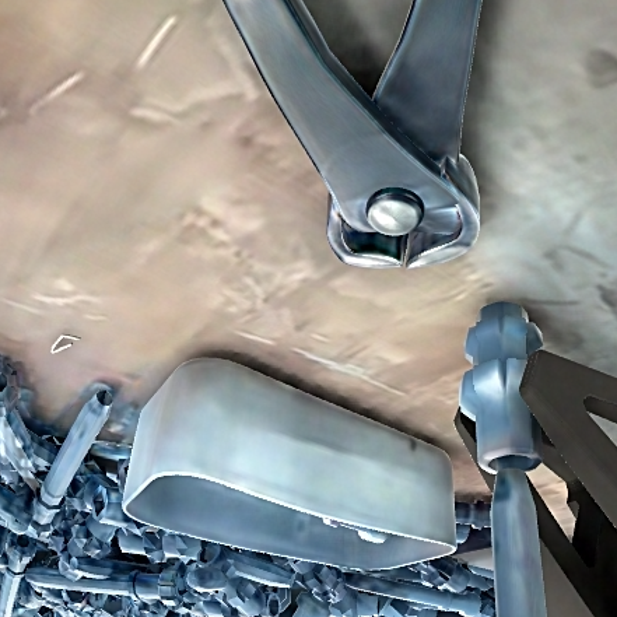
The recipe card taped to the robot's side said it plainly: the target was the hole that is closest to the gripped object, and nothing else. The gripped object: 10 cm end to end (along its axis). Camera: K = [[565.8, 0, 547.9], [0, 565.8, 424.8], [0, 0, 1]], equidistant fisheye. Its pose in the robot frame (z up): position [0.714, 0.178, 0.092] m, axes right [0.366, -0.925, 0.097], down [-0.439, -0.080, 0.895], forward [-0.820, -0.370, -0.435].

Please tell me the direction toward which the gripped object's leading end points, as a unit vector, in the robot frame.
[-0.06, -0.03, -1.00]

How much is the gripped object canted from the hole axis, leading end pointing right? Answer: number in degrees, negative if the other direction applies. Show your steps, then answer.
Leading end at (510, 474)
30 mm back along its center line: (520, 600)
If it were straight, that would be at (520, 602)
The difference has a component of 0.3 px left
At about 4.66 px/mm, that's 0.3 / 4.66 = 0.1 mm
Its back end leans asin(0.1 / 30) = 0° that way
Answer: 0

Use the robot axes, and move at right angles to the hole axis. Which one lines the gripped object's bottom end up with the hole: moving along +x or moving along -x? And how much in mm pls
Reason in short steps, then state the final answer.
Move right ≈ 0.3 mm, along [0.34, -0.94, 0.00]
Move to the far side ≈ -2.1 mm, along [-0.94, -0.34, 0.00]
x: 0.3 × 0.34 + -2.1 × -0.94 = 2.1 mm
Answer: +x, 2.1 mm

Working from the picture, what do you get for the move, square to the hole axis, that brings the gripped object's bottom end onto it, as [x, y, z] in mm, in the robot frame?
[2.1, 0.4, 0.0]

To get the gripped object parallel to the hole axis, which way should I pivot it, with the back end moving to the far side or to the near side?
far side

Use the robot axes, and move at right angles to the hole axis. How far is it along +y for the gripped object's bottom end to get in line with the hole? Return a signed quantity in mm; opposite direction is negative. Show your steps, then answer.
Move right ≈ 0.3 mm, along [0.34, -0.94, 0.00]
Move to the far side ≈ -2.1 mm, along [-0.94, -0.34, 0.00]
y: 0.3 × -0.94 + -2.1 × -0.34 = 0.4 mm
Answer: 0.4

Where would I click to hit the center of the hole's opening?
(510, 463)

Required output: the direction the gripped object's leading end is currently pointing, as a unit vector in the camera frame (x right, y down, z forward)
[-0.10, -0.86, 0.50]

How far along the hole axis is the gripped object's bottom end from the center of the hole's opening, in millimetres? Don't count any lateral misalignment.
1.8 mm

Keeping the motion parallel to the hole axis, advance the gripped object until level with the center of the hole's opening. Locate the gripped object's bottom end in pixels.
(509, 467)
